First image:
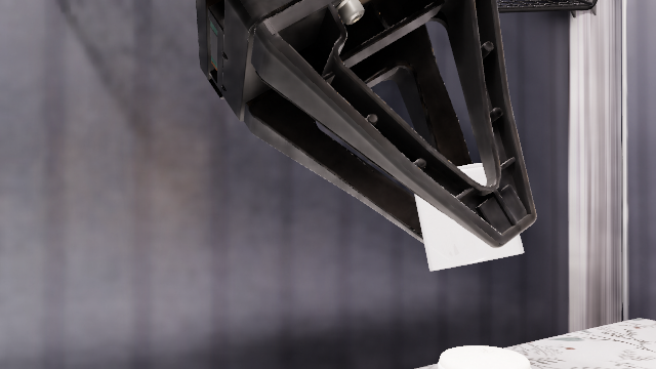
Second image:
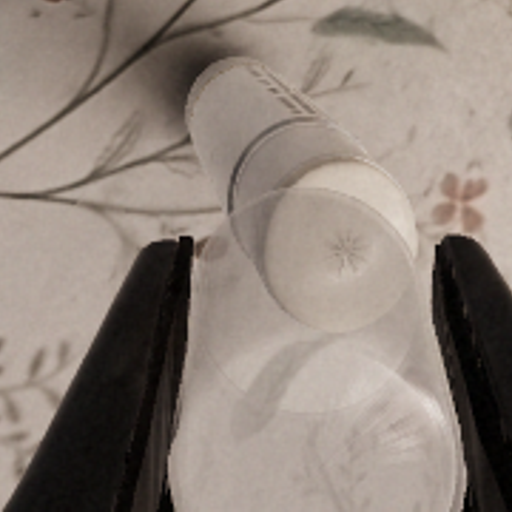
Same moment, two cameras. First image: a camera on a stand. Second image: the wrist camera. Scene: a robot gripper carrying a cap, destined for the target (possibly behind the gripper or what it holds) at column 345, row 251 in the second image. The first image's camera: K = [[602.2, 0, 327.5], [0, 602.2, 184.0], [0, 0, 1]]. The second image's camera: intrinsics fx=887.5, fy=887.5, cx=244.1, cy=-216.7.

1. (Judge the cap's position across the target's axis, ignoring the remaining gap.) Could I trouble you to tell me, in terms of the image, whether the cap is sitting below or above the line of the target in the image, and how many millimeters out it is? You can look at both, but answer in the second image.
Above, 3 mm
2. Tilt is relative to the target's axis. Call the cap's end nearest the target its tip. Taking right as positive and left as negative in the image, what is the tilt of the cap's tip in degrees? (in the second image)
12°
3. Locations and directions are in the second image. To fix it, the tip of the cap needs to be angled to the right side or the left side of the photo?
It needs to be angled to the left side.
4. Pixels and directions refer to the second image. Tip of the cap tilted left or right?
Right
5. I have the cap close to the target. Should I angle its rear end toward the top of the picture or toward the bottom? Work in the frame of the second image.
Top
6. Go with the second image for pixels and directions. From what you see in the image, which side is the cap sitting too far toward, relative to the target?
The left
